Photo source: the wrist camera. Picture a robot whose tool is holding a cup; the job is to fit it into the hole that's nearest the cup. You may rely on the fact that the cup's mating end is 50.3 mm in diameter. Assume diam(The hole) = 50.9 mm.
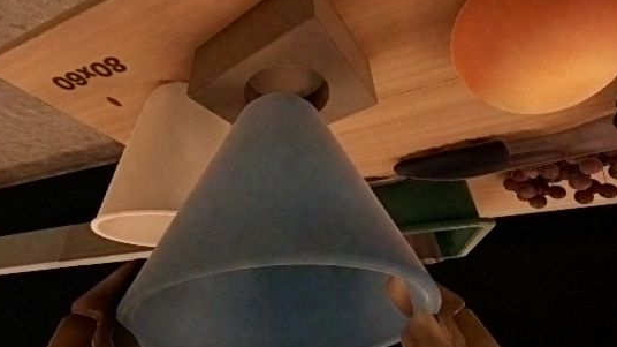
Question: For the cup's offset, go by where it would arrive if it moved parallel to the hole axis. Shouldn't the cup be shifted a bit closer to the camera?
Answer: No
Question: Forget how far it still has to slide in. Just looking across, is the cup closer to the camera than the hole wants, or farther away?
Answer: closer
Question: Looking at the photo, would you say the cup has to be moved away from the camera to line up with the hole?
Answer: Yes
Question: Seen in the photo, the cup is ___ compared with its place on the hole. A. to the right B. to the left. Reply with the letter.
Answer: B
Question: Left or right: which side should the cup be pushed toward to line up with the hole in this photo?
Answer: right
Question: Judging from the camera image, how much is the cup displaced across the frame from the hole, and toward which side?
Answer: 4 mm toward the left
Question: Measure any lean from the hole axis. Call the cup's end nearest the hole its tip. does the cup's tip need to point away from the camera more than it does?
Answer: no
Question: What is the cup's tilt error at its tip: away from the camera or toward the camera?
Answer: The tip is off by 18.0° away from the camera.
